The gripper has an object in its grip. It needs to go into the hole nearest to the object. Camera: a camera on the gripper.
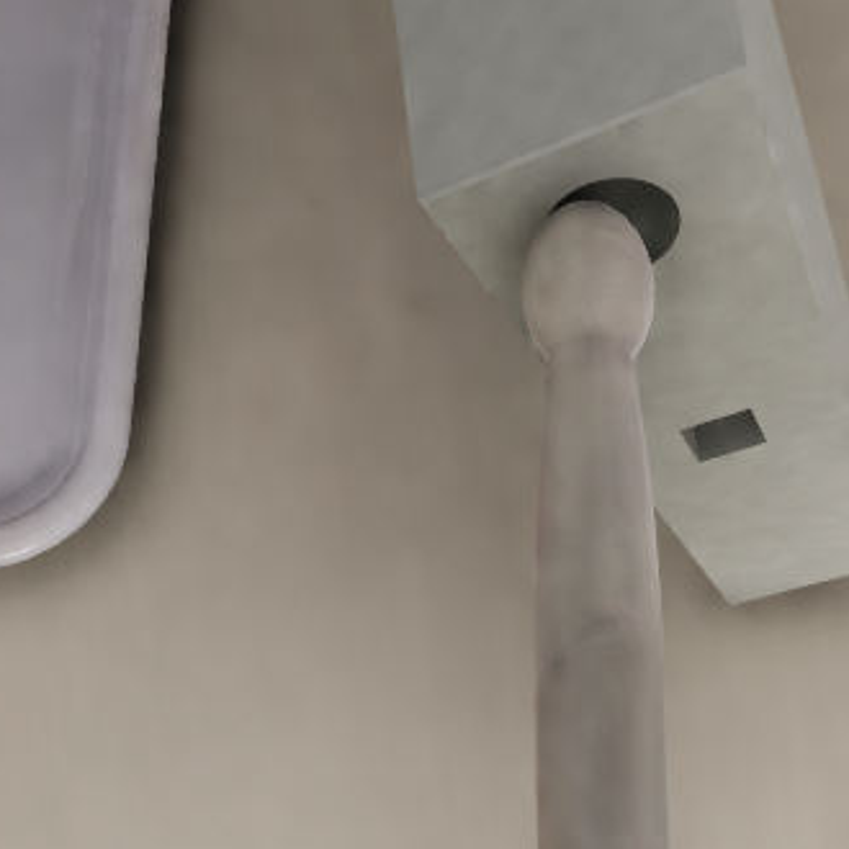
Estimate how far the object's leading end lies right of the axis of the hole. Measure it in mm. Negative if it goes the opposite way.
-2.5
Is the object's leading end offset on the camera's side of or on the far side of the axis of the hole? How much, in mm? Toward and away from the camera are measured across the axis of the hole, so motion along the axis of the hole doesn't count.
4.4 mm to the camera's side
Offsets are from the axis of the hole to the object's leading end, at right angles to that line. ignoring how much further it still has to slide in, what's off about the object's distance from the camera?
it's too close
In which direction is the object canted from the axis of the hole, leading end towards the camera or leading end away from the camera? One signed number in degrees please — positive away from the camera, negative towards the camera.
-2
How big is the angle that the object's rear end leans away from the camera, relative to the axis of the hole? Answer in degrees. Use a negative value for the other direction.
2
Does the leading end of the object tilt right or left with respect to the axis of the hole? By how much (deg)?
6 deg right
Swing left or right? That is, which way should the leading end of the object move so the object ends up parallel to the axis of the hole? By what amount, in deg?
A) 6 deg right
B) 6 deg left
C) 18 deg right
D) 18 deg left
B
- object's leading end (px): [586, 212]
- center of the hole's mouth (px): [610, 231]
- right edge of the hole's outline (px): [680, 218]
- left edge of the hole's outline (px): [541, 243]
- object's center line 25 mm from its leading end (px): [591, 426]
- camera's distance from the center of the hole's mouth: 15.4 cm
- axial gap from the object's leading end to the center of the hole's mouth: 0.5 mm
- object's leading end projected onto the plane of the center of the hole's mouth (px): [585, 208]
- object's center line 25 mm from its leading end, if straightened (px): [615, 419]
